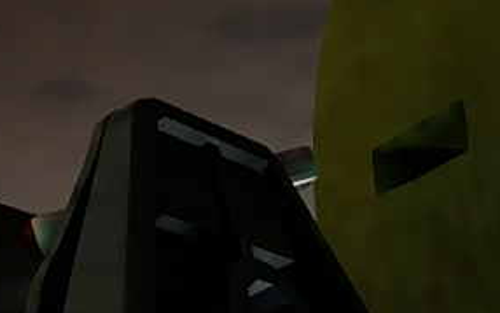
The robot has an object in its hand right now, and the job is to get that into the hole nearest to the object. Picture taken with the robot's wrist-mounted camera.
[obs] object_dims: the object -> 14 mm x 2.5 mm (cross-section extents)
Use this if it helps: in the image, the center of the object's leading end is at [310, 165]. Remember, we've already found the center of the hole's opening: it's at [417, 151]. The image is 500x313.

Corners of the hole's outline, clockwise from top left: [371, 150], [463, 96], [470, 151], [375, 199]
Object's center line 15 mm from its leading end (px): [104, 222]
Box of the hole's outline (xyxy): [371, 96, 470, 199]
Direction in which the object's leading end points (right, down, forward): [0.88, -0.19, 0.43]
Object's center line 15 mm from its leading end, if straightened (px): [93, 165]
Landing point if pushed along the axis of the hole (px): [406, 166]

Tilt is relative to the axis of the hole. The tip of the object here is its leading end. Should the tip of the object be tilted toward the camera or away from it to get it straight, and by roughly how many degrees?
Toward the camera, 5°

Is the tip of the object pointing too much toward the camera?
No

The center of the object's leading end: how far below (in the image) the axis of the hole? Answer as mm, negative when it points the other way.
1

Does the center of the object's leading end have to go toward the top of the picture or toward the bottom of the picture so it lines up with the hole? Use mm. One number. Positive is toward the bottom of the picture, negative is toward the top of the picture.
-1

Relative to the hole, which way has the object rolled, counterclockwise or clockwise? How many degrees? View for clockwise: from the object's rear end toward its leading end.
6 deg counterclockwise

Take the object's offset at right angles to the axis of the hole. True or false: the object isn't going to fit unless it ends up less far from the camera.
True

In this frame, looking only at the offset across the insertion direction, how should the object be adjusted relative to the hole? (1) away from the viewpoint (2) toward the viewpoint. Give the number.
2

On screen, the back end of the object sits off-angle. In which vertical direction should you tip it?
Up

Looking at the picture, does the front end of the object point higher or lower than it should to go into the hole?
higher
